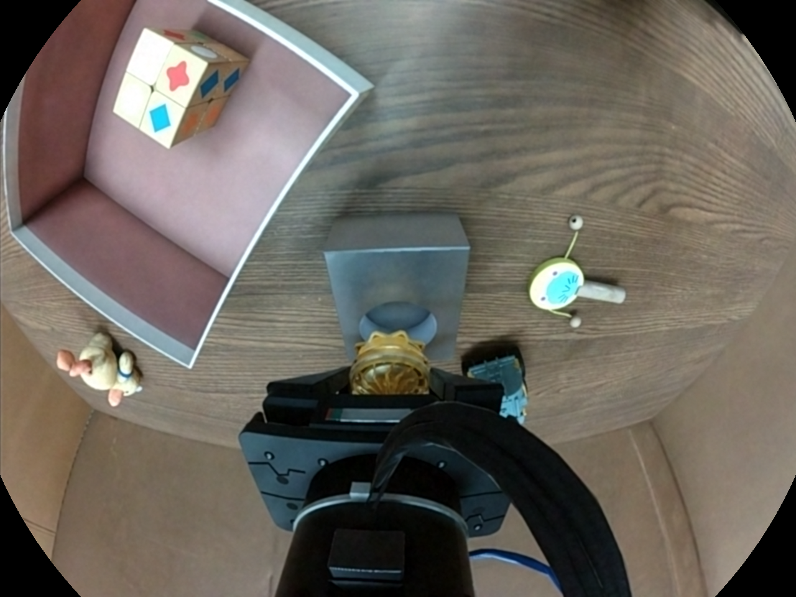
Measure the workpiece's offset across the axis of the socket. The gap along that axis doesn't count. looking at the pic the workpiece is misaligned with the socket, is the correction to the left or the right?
to the right
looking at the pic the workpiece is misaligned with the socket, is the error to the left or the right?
to the left
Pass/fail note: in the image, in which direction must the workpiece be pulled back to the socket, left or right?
Right
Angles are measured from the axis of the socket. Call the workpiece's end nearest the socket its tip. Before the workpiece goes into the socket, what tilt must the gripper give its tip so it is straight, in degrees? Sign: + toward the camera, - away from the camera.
+5.2°
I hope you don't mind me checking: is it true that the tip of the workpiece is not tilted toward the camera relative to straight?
Yes
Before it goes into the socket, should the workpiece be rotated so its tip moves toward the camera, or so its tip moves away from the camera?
It should be rotated so its tip moves toward the camera.
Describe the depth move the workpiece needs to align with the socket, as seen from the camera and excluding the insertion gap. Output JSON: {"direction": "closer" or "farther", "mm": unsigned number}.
{"direction": "closer", "mm": 9.7}
